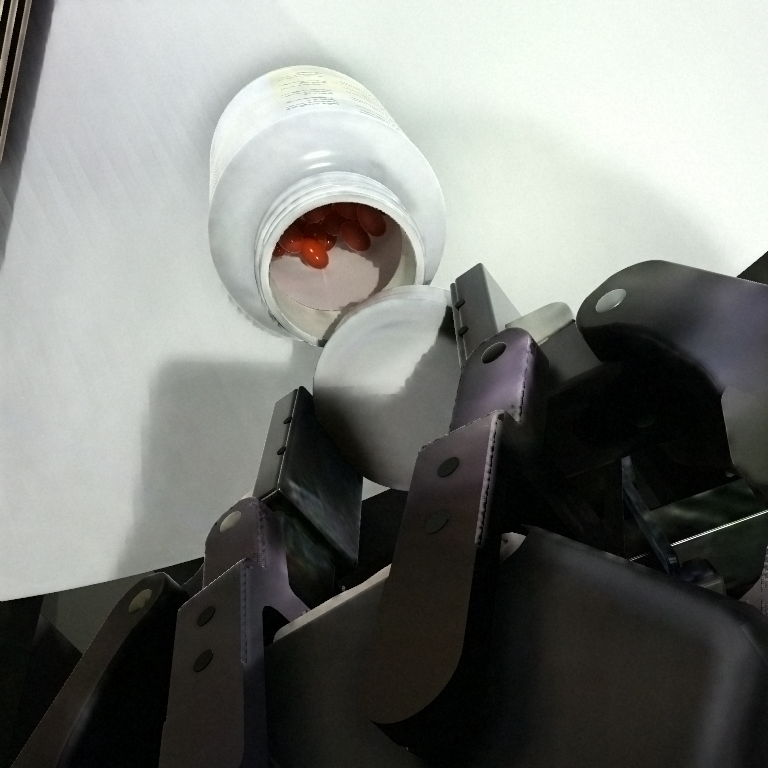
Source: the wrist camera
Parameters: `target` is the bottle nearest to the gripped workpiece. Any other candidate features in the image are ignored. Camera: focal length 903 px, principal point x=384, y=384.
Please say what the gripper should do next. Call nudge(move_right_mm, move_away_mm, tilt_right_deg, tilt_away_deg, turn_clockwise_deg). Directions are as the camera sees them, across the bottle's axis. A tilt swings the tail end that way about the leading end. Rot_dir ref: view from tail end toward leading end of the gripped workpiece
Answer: nudge(-6.6, -20.1, 14, 15, 0)
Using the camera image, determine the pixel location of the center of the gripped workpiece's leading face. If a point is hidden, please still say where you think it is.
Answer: x=418, y=381
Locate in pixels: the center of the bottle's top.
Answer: x=343, y=274
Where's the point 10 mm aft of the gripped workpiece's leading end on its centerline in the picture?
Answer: x=412, y=397
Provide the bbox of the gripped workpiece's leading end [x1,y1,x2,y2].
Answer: [322, 284, 517, 470]
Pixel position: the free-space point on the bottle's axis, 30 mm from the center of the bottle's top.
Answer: x=364, y=335
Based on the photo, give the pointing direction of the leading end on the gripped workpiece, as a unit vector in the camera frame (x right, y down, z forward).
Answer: [0.15, -0.31, 0.94]
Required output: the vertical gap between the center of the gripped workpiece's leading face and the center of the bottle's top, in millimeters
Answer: 18
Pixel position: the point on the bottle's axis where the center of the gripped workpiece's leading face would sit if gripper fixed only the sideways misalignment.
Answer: x=355, y=309
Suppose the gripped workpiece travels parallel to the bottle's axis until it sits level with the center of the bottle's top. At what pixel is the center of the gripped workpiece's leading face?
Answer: x=402, y=342
